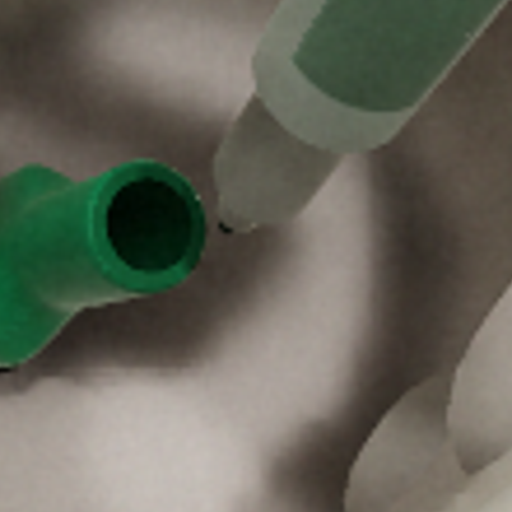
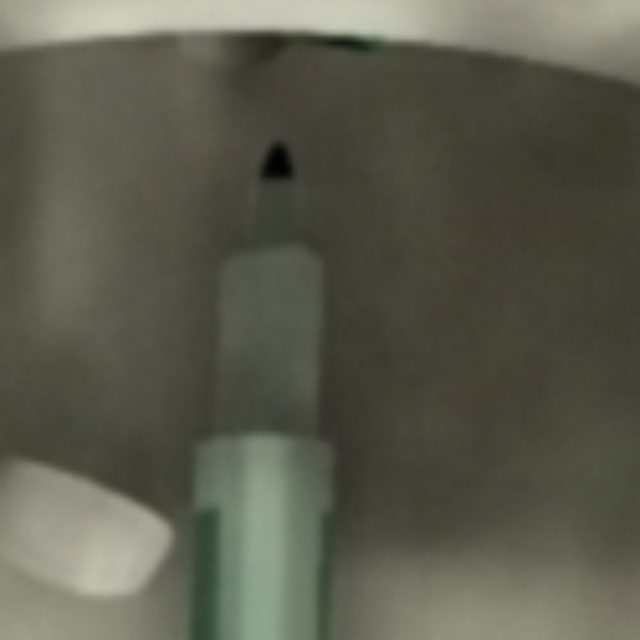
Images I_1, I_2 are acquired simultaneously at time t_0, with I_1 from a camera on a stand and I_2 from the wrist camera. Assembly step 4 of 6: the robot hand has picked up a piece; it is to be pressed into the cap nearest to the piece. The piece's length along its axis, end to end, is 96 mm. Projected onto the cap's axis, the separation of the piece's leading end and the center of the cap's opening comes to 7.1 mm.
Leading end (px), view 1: [225, 228]
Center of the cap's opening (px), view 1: [149, 225]
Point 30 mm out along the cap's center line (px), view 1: [368, 156]
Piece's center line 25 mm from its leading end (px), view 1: [353, 47]
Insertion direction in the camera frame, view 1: [-0.42, 0.24, 0.87]
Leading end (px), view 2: [278, 142]
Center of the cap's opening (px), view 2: [310, 32]
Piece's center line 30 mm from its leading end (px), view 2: [260, 568]
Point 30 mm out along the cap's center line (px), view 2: [192, 466]
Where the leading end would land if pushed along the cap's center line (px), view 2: [306, 37]
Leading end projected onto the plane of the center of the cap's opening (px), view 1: [182, 240]
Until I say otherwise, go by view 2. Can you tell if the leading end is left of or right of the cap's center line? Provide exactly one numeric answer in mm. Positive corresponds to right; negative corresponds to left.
-0.1
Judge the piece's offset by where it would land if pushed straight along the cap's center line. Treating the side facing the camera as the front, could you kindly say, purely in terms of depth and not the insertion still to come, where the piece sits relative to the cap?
Behind it
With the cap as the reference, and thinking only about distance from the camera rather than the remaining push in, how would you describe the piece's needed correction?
Closer to the camera
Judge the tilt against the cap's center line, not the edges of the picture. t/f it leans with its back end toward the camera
true
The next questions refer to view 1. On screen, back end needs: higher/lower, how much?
Lower, 19°
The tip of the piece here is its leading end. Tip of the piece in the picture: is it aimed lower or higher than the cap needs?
lower
